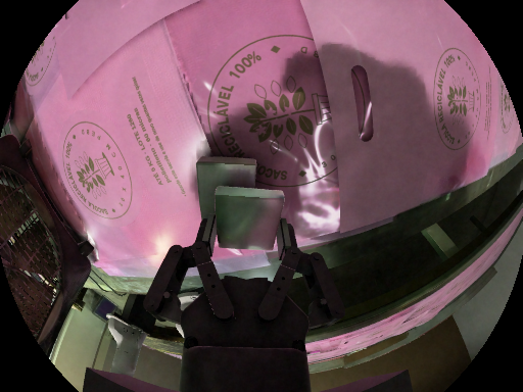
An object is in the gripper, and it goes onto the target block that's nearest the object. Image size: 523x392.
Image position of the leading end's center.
[247, 217]
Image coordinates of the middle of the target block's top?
[225, 201]
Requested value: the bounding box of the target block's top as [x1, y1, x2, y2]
[195, 162, 256, 233]
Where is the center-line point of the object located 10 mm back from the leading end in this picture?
[247, 224]
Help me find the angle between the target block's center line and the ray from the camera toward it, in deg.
34 degrees
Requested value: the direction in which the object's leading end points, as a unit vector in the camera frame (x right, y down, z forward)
[-0.03, -0.58, 0.81]
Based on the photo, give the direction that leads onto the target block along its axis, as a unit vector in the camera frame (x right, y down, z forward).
[-0.02, -0.52, 0.85]
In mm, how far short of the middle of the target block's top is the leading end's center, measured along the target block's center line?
6 mm
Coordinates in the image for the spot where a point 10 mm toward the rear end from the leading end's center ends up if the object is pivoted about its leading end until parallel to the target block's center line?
[247, 223]
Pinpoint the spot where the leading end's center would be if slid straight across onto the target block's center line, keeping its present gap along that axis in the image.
[224, 204]
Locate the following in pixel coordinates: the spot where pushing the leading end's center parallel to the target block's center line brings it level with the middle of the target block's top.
[247, 213]
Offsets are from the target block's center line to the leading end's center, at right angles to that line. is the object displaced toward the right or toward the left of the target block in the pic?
toward the right
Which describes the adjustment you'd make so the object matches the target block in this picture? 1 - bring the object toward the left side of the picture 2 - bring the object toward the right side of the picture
1
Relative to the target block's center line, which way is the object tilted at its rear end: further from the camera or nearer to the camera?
further
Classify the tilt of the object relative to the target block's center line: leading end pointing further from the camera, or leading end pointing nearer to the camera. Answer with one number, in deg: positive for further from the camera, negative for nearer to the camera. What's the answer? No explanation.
-4
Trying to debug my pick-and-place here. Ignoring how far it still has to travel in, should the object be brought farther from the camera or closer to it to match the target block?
Closer
